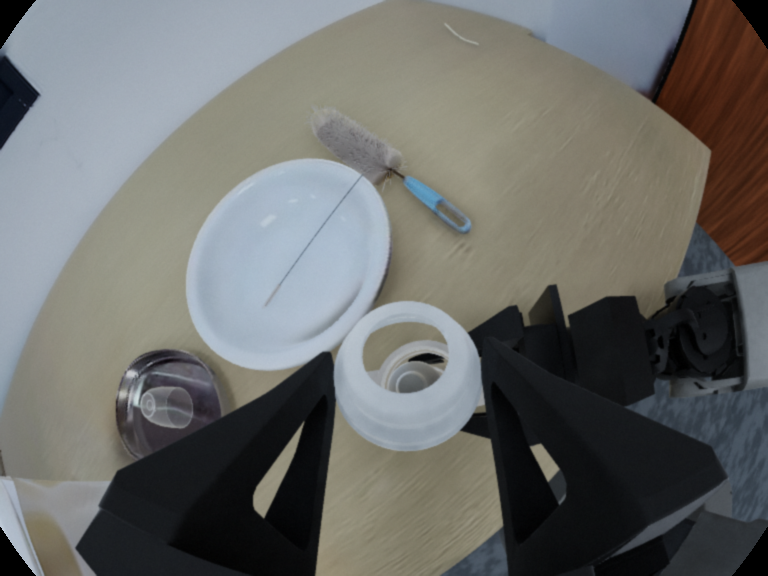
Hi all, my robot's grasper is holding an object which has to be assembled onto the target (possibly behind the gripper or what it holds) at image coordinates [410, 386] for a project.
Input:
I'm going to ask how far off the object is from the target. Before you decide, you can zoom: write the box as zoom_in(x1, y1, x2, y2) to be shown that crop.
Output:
zoom_in(340, 310, 560, 530)
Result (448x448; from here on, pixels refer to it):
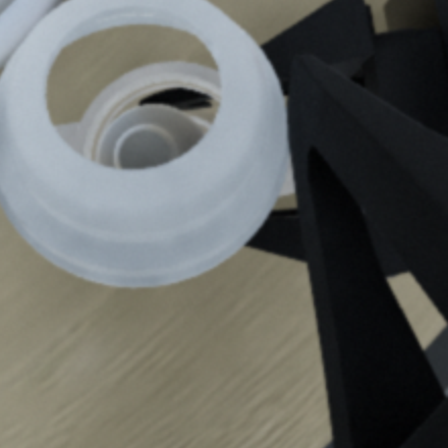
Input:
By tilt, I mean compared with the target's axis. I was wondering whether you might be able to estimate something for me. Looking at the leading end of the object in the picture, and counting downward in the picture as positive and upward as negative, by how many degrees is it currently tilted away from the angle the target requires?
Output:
+16°
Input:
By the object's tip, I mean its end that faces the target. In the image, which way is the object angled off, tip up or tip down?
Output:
Tip down
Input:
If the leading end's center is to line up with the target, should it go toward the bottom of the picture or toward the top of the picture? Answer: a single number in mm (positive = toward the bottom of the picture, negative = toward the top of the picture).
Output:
2.4
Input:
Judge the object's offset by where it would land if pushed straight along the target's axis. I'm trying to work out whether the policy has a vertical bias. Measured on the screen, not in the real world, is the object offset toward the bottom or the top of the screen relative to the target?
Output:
Top
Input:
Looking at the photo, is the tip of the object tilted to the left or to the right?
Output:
To the left.
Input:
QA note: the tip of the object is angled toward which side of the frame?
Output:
Left
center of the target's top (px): (144, 155)
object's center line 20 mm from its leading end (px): (134, 93)
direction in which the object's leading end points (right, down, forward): [0.10, 0.59, 0.80]
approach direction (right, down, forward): [0.17, 0.34, 0.92]
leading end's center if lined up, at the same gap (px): (140, 153)
